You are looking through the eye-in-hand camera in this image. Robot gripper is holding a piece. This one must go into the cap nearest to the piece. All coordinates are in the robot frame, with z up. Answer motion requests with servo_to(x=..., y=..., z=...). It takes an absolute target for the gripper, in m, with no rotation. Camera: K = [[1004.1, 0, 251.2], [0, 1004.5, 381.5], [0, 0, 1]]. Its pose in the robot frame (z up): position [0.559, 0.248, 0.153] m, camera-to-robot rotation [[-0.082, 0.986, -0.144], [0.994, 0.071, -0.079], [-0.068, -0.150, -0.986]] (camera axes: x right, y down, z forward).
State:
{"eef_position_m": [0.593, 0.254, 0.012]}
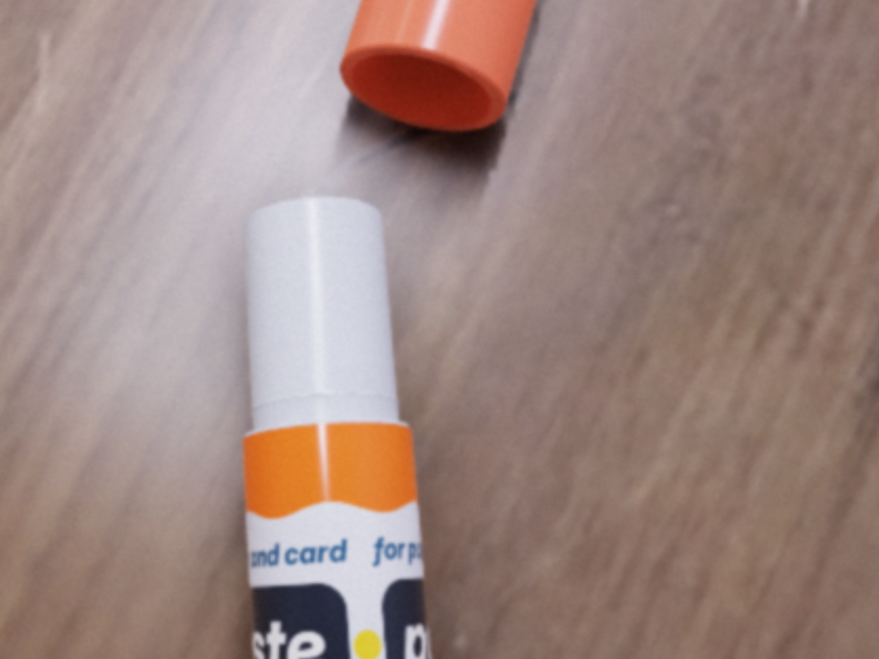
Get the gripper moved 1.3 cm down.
servo_to(x=0.593, y=0.254, z=-0.001)

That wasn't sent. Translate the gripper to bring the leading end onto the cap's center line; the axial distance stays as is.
servo_to(x=0.595, y=0.264, z=0.014)
